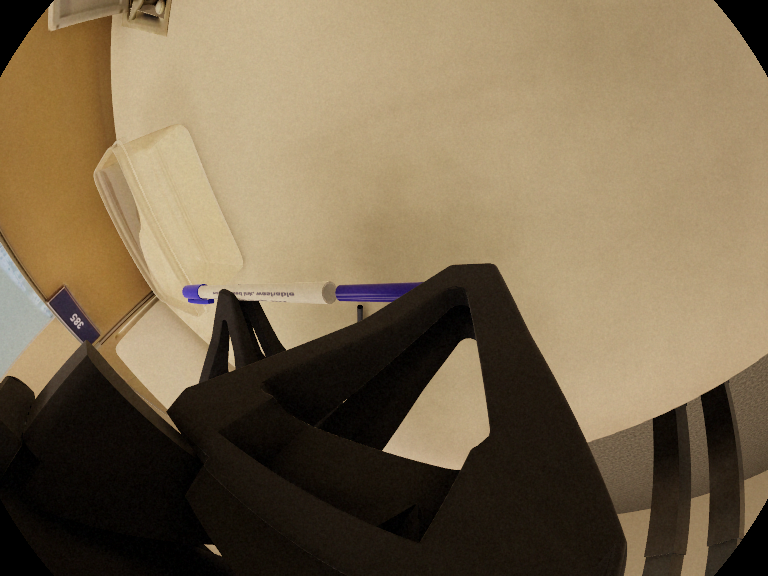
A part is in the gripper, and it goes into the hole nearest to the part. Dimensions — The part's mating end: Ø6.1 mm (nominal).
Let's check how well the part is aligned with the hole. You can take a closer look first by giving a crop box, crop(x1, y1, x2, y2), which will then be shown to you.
crop(320, 220, 450, 350)
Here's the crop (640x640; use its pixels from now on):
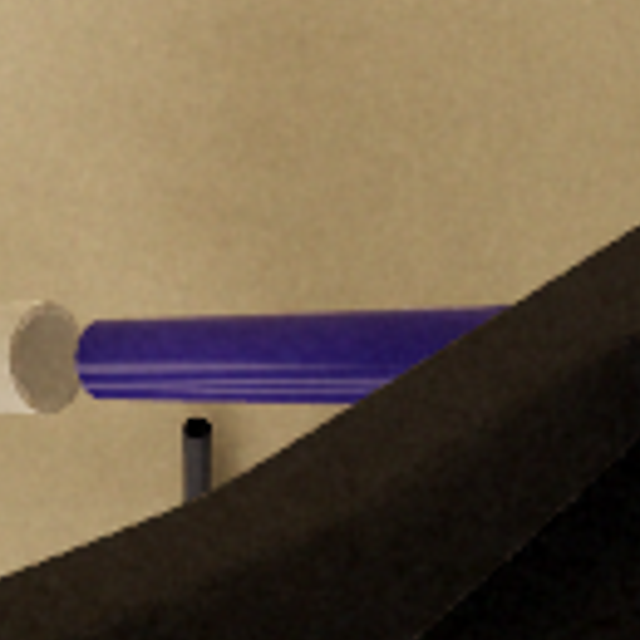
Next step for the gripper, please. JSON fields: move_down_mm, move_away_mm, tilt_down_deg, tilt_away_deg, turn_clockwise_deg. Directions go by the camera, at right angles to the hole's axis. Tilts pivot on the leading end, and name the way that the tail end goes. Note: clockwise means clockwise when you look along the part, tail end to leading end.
{"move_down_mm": -0.1, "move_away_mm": -3.5, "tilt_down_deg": 1, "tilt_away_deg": 0, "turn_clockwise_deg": 0}
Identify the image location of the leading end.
(103, 359)
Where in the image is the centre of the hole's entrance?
(48, 358)
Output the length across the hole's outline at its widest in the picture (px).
92
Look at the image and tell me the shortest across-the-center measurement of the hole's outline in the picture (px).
63
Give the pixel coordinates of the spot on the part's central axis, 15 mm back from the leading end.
(268, 358)
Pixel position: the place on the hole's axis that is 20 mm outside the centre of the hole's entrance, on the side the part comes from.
(271, 359)
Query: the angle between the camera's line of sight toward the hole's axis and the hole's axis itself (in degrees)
46
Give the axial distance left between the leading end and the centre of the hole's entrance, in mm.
2.2
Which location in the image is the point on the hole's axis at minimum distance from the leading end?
(71, 358)
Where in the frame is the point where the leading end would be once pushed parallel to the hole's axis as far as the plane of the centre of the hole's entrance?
(80, 359)
